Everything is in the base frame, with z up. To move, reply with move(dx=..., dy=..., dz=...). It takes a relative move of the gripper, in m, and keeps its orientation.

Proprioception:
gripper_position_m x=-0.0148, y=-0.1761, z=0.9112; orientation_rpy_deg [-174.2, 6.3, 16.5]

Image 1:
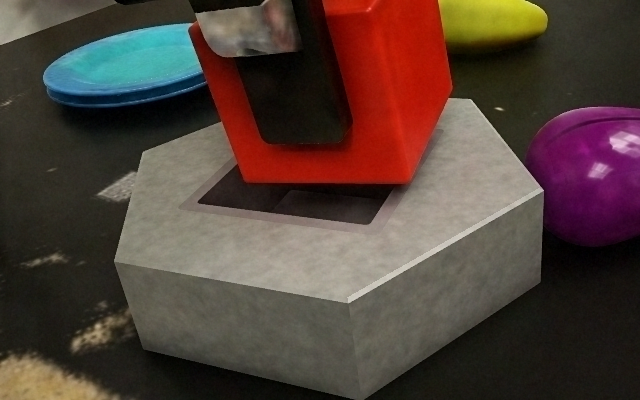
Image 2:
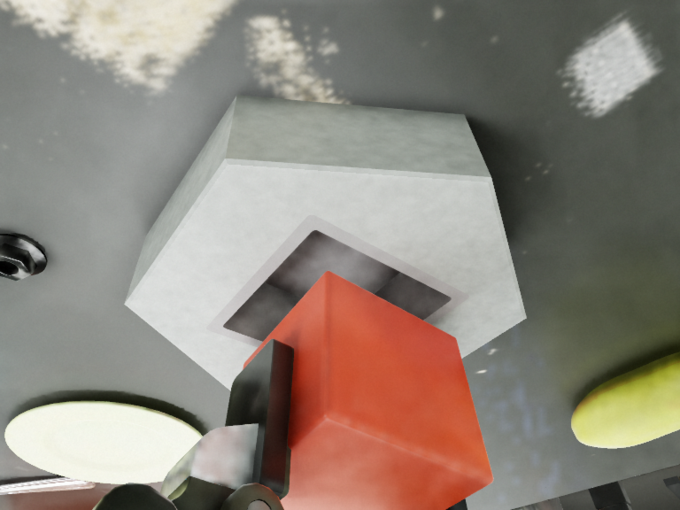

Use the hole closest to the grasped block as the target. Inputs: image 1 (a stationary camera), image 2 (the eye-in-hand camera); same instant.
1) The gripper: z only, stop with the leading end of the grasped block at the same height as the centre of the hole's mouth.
move(dx=0.0000, dy=0.0000, dz=-0.0054)
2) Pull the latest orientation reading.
[-174.2, 6.3, 16.5]
